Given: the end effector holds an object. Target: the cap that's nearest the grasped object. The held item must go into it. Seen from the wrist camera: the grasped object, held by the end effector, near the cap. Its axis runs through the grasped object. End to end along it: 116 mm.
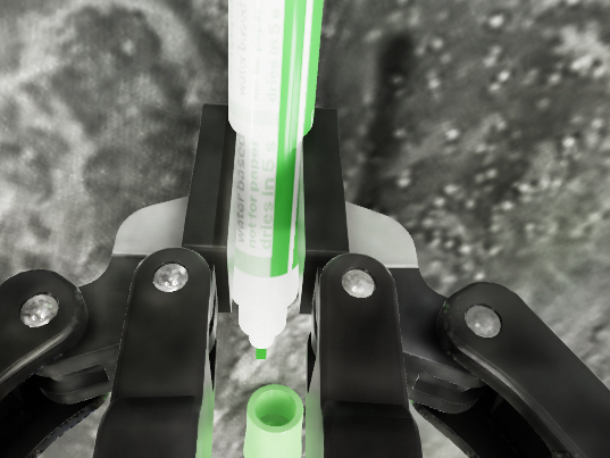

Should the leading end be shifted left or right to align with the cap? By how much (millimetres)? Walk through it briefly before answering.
Leading end at (261, 355), cap at (275, 407)
Gap along the axis ≈ 28.7 mm
Pushed straight in, it lands at (258, 421)
Its miss has a component of 16.3 px left
Scale that way ≈ 3.35 px/mm
Offset = 16.3 / 3.35 = 4.9 mm
Answer: right, 4.9 mm

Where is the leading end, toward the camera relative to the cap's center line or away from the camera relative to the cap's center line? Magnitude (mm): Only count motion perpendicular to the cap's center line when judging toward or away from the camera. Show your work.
Leading end at (261, 355), cap at (275, 407)
Gap along the axis ≈ 28.7 mm
Pushed straight in, it lands at (258, 421)
Its miss has a component of 14.4 px toward the camera
Scale that way ≈ 2.95 px/mm
Offset = 14.4 / 2.95 = 4.9 mm
Answer: toward, 4.9 mm

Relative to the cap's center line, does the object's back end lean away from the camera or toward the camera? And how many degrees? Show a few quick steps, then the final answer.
Leading end at (261, 355)
50 mm back along its center line: (267, 201)
If it were straight, that would be at (267, 201)
The difference has a component of 0.2 px away from the camera
At about 2.59 px/mm, that's 0.2 / 2.59 = 0.1 mm
Its back end leans asin(0.1 / 50) = 0° that way
Answer: 0 deg

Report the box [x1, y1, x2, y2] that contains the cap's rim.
[254, 389, 296, 426]
